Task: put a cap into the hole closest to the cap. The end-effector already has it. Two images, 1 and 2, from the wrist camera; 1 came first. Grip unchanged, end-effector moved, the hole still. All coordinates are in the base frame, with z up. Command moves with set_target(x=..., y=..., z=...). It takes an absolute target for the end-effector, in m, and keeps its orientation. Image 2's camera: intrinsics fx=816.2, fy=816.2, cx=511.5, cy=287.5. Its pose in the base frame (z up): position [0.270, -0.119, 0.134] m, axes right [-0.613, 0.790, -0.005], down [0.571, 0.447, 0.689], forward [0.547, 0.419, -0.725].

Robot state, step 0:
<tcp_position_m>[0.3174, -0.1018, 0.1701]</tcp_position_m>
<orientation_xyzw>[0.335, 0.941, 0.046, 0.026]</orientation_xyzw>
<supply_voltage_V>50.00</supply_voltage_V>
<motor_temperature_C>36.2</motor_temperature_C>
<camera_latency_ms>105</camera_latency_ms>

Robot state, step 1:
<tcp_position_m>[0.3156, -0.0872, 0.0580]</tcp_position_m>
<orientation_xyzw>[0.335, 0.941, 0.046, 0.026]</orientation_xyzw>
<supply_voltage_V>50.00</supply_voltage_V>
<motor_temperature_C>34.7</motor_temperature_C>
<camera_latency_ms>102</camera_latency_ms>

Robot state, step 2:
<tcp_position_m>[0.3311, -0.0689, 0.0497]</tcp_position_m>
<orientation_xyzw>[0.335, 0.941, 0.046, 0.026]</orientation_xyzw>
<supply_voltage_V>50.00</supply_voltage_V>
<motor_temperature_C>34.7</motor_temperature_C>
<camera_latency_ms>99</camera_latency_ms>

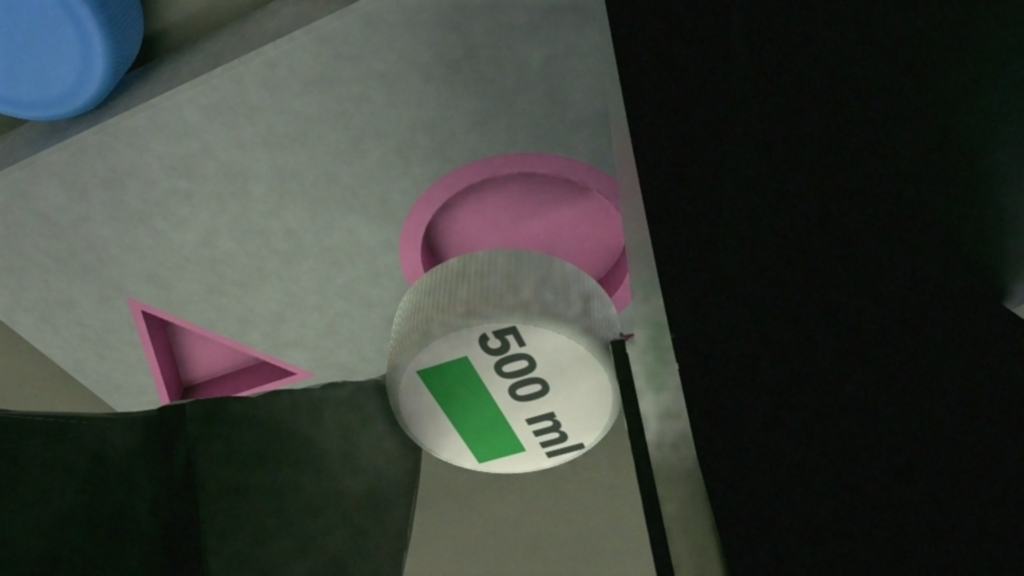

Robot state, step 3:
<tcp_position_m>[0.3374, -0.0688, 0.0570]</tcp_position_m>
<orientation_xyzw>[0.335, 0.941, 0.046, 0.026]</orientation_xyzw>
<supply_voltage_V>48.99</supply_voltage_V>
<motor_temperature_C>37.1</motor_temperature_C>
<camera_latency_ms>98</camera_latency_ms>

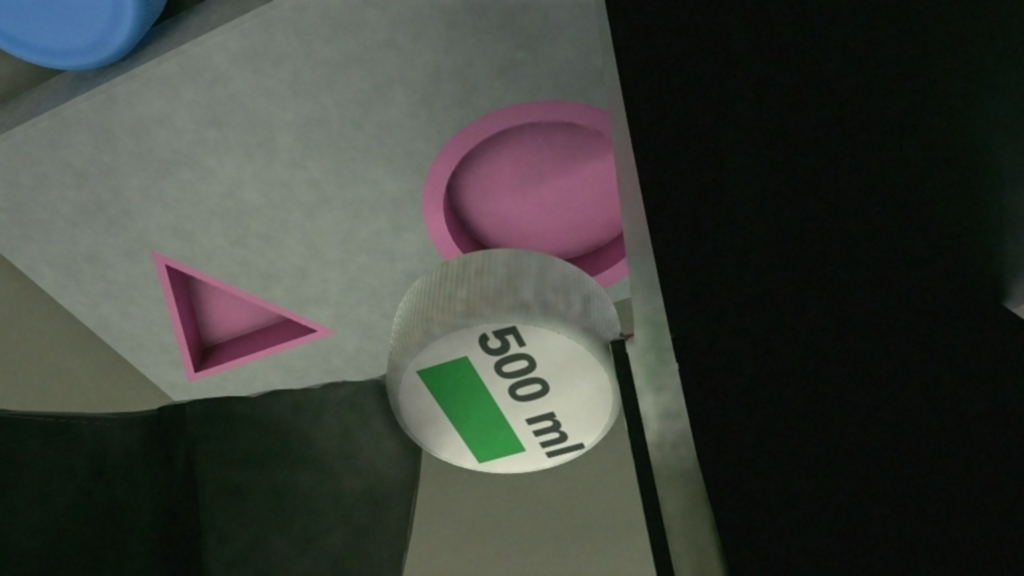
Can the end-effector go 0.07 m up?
set_target(x=0.3374, y=-0.0688, z=0.1270)
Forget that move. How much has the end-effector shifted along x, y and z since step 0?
[0.0200, 0.0330, -0.1131]
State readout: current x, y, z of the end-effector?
[0.3374, -0.0688, 0.0570]
